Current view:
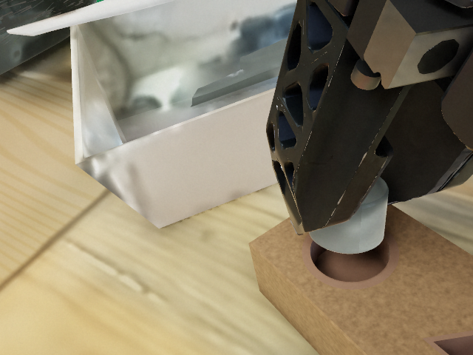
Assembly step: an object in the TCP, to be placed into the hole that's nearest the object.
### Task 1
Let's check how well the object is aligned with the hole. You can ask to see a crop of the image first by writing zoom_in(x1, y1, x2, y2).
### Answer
zoom_in(290, 170, 430, 310)
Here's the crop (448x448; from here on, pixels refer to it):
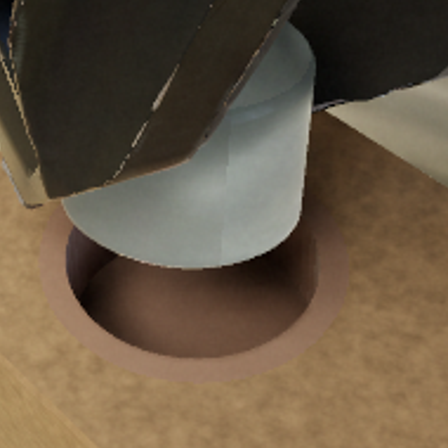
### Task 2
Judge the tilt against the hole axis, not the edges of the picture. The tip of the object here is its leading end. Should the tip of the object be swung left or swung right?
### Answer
It should be swung right.
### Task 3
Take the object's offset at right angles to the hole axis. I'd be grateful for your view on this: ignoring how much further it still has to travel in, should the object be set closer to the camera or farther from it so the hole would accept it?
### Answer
closer
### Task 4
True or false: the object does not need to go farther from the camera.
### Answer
True
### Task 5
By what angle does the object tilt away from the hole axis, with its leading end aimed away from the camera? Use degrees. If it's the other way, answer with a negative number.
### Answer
-12
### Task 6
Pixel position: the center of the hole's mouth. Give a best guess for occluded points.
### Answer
(190, 257)
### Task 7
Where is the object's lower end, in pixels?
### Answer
(178, 198)
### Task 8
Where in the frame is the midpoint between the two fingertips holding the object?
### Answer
(150, 141)
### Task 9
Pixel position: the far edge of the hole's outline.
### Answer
(186, 166)
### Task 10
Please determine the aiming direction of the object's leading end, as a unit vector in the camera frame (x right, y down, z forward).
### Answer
[0.07, 0.87, 0.48]
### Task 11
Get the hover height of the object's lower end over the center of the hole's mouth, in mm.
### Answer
6
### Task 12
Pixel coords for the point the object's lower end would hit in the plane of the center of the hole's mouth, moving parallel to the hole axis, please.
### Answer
(179, 244)
